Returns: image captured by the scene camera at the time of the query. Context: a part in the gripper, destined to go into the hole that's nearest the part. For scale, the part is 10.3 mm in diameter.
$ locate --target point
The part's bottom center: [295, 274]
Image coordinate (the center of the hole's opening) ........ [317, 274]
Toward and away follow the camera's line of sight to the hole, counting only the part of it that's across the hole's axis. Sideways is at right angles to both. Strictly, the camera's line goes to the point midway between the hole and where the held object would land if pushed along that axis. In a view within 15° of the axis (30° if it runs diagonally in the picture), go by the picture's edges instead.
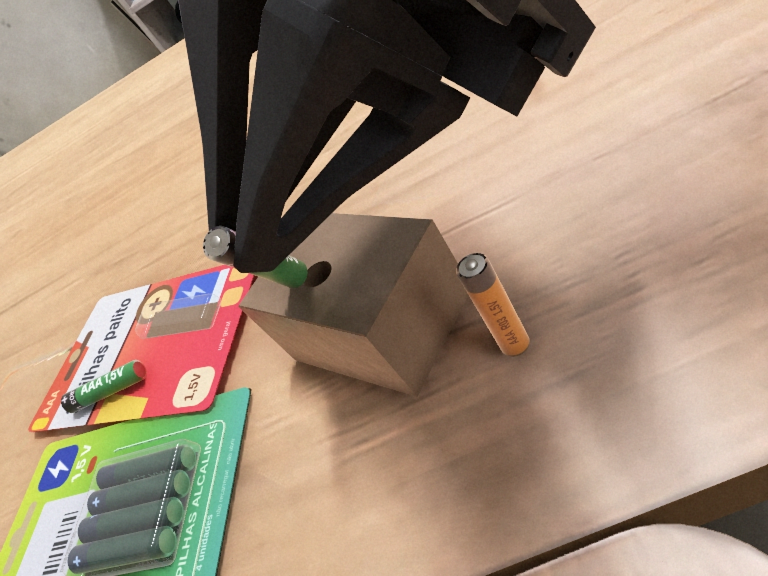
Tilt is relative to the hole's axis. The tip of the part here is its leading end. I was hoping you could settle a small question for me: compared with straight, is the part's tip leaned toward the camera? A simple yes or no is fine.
No
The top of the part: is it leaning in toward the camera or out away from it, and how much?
In toward the camera, 24 degrees
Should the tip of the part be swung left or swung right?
It should be swung left.
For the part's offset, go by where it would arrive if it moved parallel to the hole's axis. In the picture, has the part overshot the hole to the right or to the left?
It has overshot to the left.
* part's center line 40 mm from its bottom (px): [223, 245]
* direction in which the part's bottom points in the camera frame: [0.38, 0.19, 0.90]
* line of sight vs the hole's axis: 53°
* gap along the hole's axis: 5 mm
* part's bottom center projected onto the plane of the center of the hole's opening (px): [302, 282]
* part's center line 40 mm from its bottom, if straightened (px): [224, 194]
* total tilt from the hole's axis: 28°
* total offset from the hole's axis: 6 mm
